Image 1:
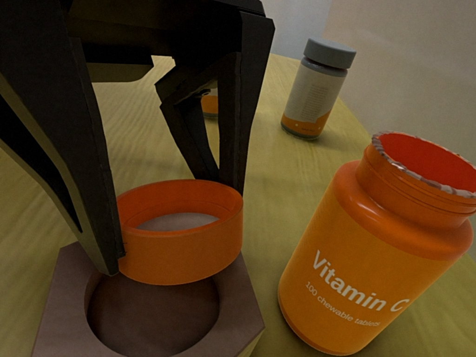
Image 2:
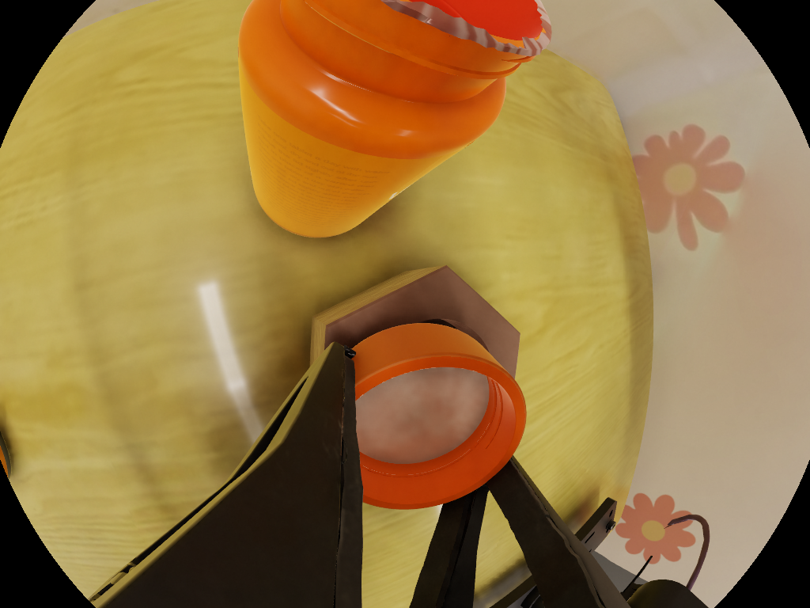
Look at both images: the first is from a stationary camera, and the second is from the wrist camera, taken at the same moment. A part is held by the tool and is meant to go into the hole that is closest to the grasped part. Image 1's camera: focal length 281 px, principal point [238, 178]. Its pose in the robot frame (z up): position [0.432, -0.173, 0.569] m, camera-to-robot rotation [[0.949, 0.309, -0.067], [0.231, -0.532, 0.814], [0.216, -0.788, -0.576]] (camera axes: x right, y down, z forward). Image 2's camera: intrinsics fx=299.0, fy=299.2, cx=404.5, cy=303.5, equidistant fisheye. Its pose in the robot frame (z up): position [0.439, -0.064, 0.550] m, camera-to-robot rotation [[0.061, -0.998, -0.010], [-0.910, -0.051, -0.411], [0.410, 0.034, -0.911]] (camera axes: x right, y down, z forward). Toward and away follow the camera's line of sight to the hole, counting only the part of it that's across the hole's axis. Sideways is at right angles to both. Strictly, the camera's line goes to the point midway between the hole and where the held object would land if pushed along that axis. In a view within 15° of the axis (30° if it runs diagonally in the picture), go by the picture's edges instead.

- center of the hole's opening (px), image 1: [159, 285]
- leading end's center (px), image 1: [180, 243]
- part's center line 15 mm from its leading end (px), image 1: [177, 209]
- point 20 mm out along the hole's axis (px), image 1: [162, 252]
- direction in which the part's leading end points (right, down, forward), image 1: [0.00, 0.94, 0.34]
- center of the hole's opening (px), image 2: [435, 394]
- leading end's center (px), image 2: [413, 404]
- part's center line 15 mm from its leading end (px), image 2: [425, 439]
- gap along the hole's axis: 11 mm
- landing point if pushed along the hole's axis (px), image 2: [399, 393]
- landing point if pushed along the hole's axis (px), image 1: [177, 260]

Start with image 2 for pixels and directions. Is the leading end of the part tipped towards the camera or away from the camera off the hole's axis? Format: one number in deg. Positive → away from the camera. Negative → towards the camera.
2

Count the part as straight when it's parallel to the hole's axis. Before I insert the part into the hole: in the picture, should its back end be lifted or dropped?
Lifted

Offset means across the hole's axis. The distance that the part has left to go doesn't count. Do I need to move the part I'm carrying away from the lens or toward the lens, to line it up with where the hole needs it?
I need to move it away from the lens.

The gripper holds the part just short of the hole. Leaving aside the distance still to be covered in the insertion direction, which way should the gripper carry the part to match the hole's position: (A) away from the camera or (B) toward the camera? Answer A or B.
A

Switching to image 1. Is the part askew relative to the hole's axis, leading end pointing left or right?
right

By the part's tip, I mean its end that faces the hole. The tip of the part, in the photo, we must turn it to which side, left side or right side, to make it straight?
left

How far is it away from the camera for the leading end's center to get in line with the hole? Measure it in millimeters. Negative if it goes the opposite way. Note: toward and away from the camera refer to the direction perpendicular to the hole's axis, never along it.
-12
